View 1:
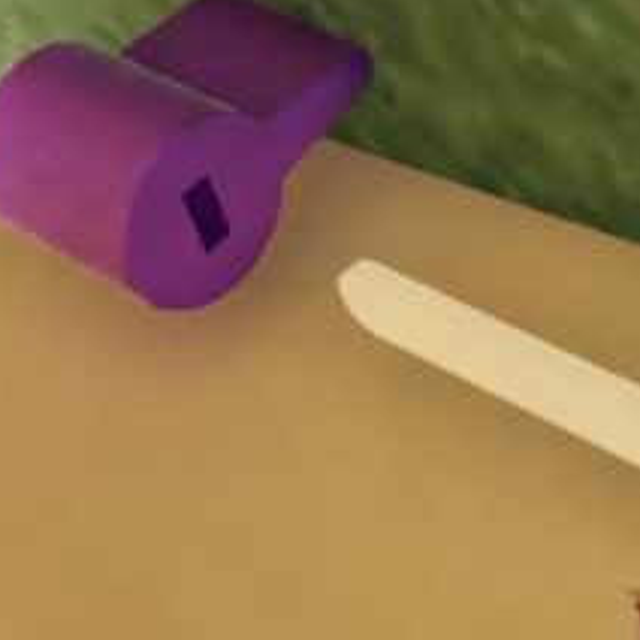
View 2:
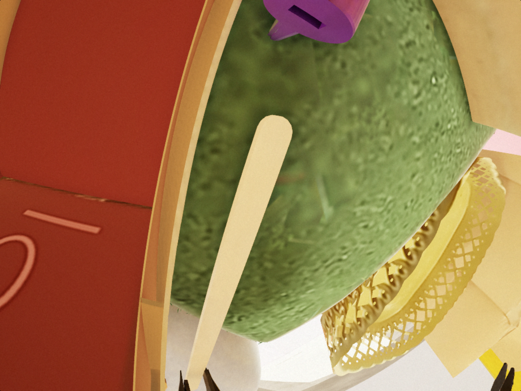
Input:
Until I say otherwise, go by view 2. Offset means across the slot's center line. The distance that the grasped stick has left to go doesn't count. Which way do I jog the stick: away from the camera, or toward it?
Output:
away
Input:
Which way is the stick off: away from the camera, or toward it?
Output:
toward
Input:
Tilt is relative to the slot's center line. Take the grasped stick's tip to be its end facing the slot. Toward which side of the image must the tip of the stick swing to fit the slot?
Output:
Right
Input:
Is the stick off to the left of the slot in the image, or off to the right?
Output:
It's off to the right.
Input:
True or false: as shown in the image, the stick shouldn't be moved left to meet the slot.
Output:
False
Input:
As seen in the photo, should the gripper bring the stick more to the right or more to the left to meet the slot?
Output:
It should bring it more to the left.
